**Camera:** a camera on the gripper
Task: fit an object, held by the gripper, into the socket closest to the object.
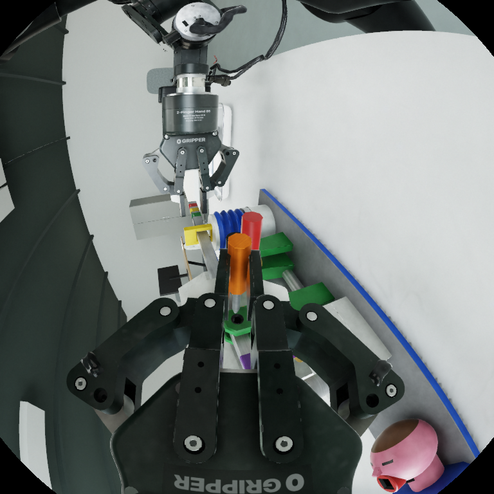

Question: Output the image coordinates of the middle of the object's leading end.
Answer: [235, 311]
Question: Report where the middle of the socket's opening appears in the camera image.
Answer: [237, 319]
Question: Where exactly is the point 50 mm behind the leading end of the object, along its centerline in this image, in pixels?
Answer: [238, 270]
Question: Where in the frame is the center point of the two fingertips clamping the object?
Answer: [239, 261]
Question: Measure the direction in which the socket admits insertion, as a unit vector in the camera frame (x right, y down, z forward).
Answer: [-0.08, 0.78, 0.62]
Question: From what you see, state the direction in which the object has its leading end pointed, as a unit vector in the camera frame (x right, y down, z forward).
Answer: [-0.07, 0.75, 0.66]
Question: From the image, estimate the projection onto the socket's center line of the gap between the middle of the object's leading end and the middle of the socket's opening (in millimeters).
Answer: 7.4 mm
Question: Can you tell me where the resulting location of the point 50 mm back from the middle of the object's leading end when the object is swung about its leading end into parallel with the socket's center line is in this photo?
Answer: [238, 267]
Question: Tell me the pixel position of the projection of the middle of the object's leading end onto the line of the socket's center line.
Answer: [237, 314]
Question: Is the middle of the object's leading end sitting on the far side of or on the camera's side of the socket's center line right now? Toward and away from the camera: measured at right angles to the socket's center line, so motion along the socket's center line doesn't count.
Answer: Far side
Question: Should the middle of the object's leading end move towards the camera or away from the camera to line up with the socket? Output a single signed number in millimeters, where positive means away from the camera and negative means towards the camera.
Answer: -2.2
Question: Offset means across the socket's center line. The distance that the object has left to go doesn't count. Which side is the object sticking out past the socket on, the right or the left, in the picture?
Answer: left
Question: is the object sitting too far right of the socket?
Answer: no
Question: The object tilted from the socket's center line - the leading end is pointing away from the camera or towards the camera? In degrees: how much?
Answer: Away, 2.9 deg
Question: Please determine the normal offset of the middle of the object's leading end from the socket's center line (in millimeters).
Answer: 2.8 mm
